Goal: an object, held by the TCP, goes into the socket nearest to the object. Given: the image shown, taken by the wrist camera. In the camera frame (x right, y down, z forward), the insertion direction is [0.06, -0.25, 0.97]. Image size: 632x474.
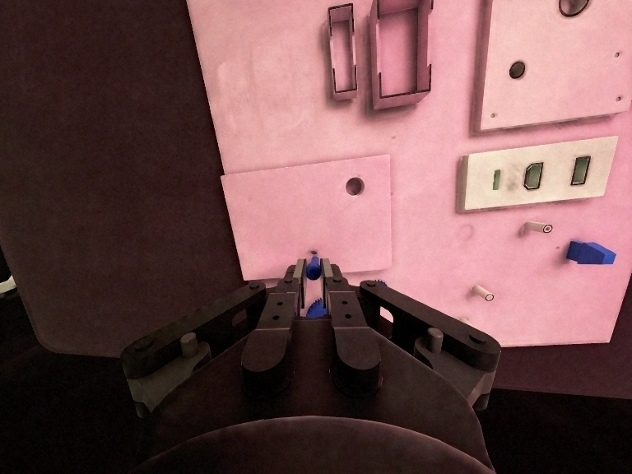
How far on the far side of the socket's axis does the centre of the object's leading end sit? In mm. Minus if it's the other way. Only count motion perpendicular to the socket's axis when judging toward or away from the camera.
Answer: 0.0

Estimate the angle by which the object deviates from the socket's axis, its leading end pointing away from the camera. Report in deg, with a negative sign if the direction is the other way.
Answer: -1
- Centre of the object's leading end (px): (315, 260)
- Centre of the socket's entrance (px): (313, 254)
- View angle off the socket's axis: 20°
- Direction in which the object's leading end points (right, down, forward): [0.06, -0.27, 0.96]
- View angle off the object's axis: 23°

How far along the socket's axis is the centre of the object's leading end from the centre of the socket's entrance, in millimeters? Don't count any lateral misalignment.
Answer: Can't tell exactly at this size: roughly 0 to 19 mm. A closer look would help.
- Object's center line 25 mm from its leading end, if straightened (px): (313, 271)
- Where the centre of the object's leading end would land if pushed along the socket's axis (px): (316, 255)
